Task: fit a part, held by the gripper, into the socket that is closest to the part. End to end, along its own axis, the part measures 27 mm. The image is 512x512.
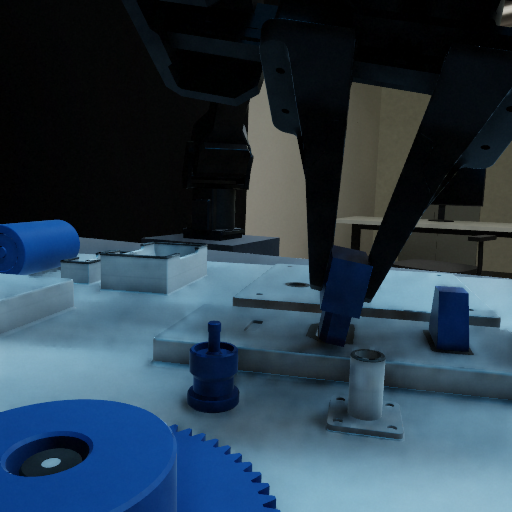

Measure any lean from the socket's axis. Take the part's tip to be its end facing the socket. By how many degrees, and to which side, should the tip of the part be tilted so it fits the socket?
10.3° to the right

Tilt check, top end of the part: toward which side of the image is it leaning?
Right

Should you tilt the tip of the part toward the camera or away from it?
toward

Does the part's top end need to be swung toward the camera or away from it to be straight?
The top end needs to be swung away from the camera.

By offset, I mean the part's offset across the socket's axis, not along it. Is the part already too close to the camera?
Yes

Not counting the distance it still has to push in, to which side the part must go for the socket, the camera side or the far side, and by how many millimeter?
To the far side, 10 mm.
